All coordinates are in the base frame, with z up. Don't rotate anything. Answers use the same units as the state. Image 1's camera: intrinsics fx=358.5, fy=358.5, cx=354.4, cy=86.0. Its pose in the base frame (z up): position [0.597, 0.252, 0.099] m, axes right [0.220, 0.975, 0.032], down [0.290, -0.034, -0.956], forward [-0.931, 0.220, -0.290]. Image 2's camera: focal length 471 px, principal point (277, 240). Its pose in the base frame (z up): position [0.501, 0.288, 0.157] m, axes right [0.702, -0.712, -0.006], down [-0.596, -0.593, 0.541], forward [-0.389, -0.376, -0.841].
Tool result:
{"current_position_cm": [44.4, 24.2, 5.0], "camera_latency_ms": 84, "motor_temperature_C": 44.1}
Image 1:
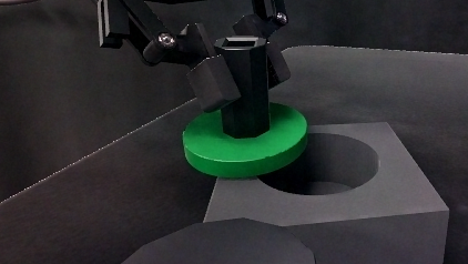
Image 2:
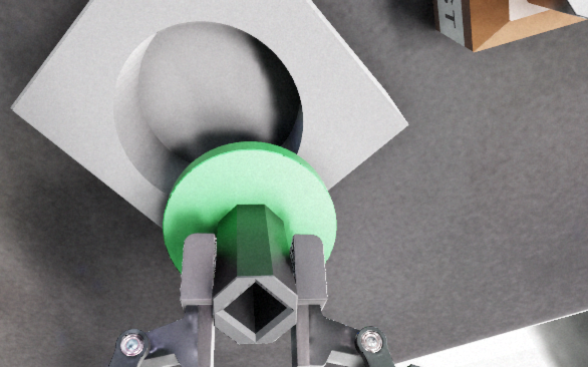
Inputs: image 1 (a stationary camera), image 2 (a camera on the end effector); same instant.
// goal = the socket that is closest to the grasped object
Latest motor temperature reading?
44.1 C
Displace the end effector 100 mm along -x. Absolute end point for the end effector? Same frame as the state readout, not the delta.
[34.4, 24.2, 5.0]
